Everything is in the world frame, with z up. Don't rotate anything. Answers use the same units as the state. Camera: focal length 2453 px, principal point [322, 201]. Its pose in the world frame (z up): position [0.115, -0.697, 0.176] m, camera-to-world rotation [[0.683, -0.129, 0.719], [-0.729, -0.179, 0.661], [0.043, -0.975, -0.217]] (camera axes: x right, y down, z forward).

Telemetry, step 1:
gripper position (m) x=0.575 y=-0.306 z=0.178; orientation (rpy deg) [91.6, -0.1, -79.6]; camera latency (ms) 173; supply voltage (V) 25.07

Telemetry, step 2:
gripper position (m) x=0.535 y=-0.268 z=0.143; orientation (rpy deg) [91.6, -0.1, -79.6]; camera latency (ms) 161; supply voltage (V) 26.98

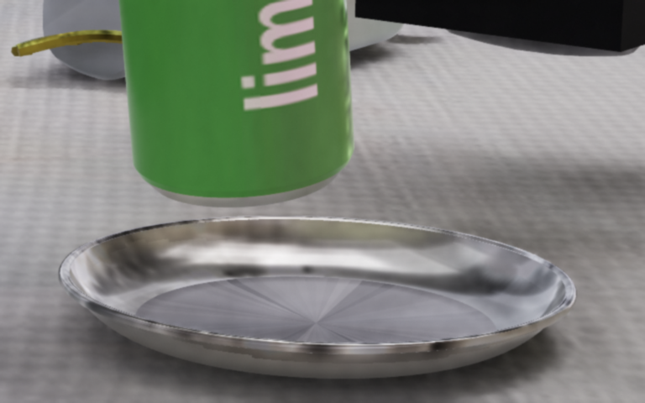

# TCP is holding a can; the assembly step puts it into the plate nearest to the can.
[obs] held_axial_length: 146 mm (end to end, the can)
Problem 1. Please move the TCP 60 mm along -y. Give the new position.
x=0.535 y=-0.328 z=0.143

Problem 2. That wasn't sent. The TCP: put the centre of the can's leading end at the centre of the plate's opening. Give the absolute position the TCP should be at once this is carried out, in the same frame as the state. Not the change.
x=0.555 y=-0.277 z=0.115

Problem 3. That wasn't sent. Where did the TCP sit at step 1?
x=0.575 y=-0.306 z=0.178
